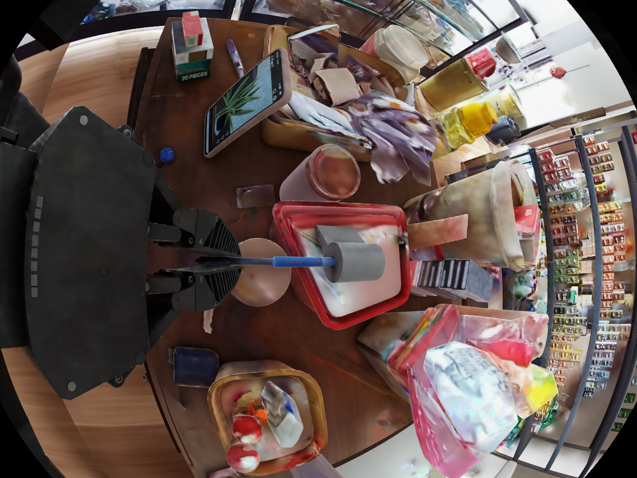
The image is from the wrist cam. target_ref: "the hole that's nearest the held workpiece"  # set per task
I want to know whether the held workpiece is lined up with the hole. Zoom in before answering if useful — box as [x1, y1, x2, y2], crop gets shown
[270, 210, 370, 310]
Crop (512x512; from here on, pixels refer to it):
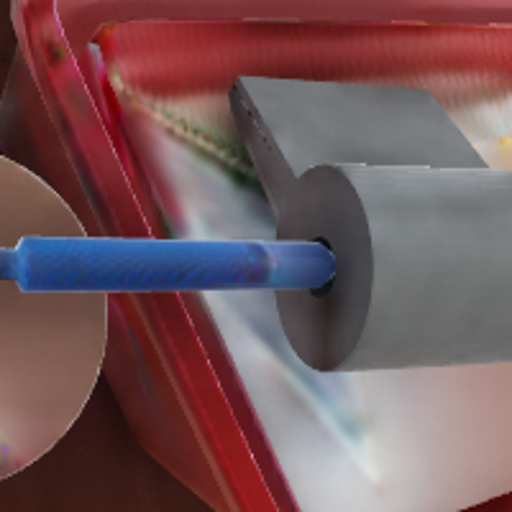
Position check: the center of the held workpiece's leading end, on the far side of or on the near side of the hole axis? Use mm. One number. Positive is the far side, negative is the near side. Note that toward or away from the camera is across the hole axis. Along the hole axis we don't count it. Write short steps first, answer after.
Leading end at [328, 265], hole at [319, 267]
Gap along the axis ≈ 0.4 mm
Pushed straight in, it lands at [330, 265]
Its miss has a component of 11.3 px to the near side
Scale that way ≈ 2.81 px/mm
Offset = 11.3 / 2.81 = 4.0 mm
Answer: -4.0
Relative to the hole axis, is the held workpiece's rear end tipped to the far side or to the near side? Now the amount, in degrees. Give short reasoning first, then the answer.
If it were straight, the held workpiece would be seen about 61° from end-on
It's seen about 62° from end-on
Its rear end leans 62 - 61 = 1° to the far side, so its leading end points to the near side
Answer: 1° to the far side
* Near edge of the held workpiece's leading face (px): [338, 265]
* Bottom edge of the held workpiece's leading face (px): [328, 285]
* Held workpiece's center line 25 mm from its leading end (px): [192, 265]
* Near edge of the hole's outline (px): [335, 267]
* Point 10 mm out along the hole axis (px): [268, 267]
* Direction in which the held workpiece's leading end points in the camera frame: [0.91, 0.04, 0.41]
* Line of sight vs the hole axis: 61°
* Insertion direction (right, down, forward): [0.90, 0.04, 0.43]
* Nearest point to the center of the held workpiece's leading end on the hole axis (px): [317, 267]
